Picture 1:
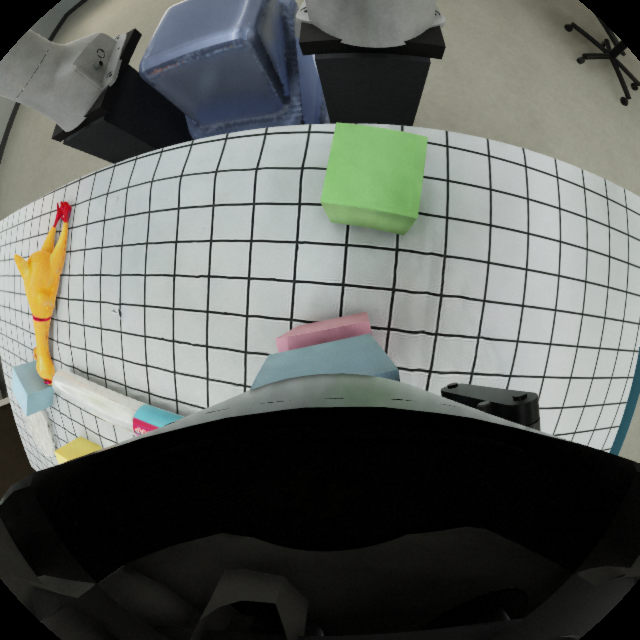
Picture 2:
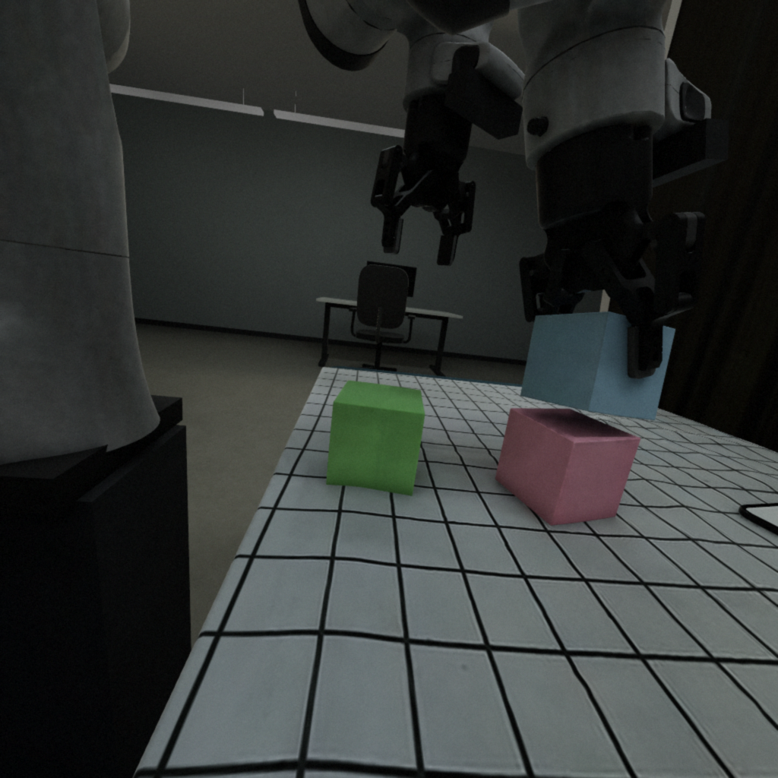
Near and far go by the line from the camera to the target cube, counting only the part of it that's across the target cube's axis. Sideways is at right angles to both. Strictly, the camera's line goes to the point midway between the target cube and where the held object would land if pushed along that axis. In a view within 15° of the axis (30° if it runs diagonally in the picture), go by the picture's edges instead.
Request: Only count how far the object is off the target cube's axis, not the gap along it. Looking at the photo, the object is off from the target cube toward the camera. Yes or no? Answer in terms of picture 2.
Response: No
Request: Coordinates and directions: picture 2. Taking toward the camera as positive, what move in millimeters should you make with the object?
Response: 4.8 mm
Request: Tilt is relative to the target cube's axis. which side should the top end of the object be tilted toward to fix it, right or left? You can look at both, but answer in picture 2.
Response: right
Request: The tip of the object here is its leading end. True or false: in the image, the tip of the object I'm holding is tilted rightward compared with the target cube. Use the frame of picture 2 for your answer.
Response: True
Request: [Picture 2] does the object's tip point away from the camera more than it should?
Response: no
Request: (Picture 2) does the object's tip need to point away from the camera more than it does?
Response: yes
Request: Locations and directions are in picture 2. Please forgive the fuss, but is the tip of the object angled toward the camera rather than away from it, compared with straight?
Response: Yes
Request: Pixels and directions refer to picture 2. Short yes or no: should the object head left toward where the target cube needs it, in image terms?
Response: Yes
